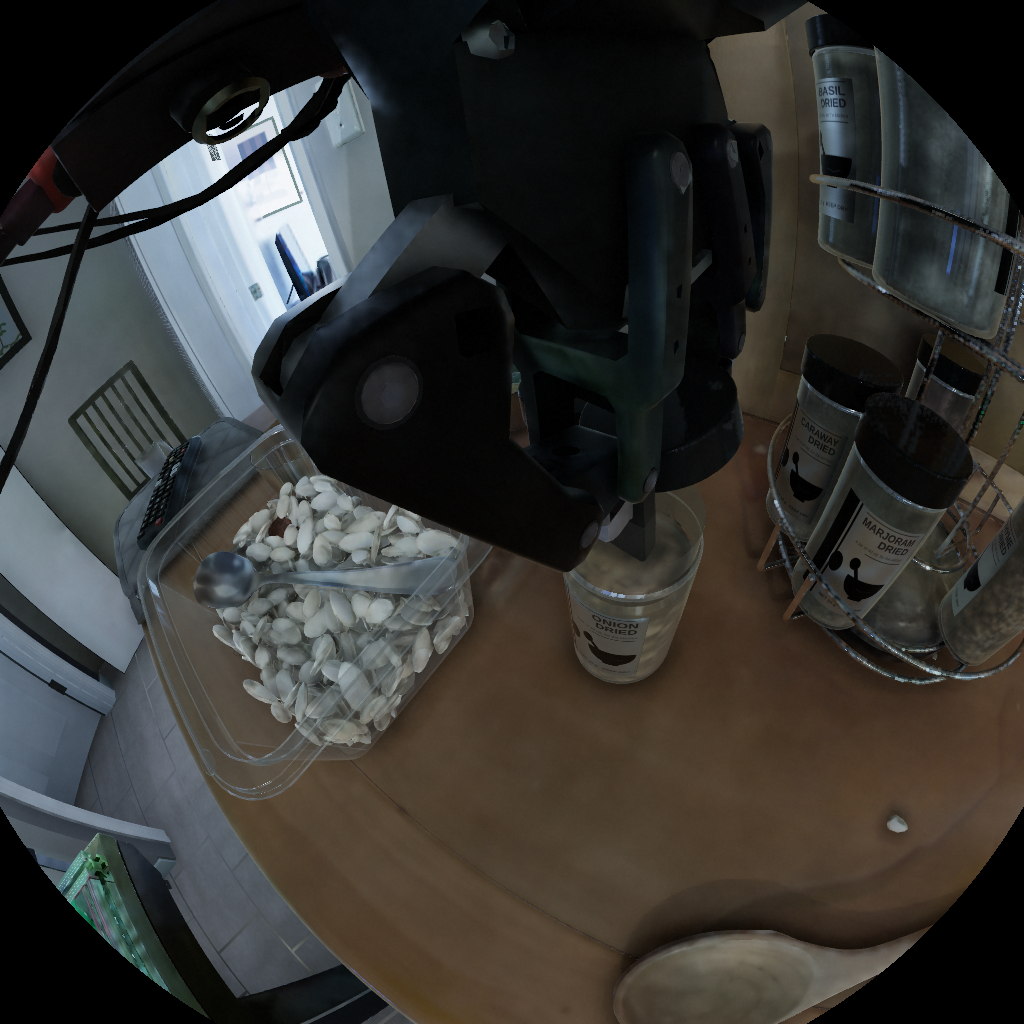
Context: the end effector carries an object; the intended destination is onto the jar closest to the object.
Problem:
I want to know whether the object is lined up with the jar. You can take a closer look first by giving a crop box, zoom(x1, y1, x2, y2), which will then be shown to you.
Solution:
zoom(480, 320, 820, 660)
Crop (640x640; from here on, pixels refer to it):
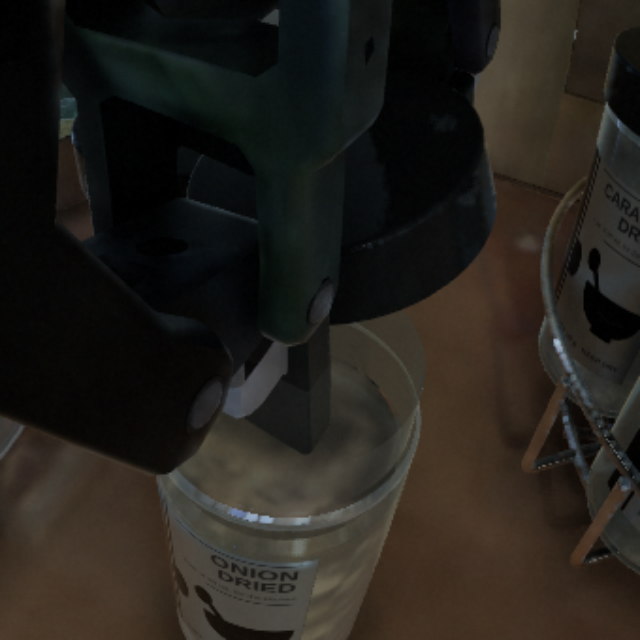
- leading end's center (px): (351, 217)
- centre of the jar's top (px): (288, 351)
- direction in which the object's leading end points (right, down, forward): [0.47, 0.64, 0.60]
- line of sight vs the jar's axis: 42 degrees
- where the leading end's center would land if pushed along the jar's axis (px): (347, 261)
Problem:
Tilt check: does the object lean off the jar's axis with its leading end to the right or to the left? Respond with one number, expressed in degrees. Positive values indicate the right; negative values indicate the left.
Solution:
18
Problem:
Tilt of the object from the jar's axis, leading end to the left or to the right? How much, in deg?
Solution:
right, 18 degrees
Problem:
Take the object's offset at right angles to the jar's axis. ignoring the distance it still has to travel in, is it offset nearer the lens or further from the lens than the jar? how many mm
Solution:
further from the lens, 20.1 mm
